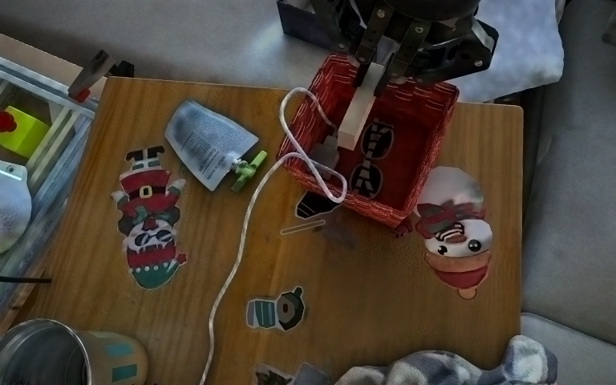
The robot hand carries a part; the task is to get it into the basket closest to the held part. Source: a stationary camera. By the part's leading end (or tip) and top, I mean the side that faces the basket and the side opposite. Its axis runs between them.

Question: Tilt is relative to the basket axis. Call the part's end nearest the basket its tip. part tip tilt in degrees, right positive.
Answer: -4.8
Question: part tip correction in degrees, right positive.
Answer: 4.8
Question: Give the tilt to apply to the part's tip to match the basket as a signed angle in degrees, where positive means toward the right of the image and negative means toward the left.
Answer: +4.8°
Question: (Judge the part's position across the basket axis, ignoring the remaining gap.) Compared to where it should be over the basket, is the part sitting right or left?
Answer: left
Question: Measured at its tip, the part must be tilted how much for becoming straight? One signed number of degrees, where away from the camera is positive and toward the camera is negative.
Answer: +6.0°
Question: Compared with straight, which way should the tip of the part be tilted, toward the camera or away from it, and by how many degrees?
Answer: Away from the camera, 6.0°
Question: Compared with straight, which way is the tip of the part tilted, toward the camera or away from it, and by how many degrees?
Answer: Toward the camera, 6.0°
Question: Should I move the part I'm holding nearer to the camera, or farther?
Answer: I should move it nearer.
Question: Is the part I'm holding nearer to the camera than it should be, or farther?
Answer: It's farther than it should be.
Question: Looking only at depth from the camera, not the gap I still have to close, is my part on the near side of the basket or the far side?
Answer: It's on the far side.
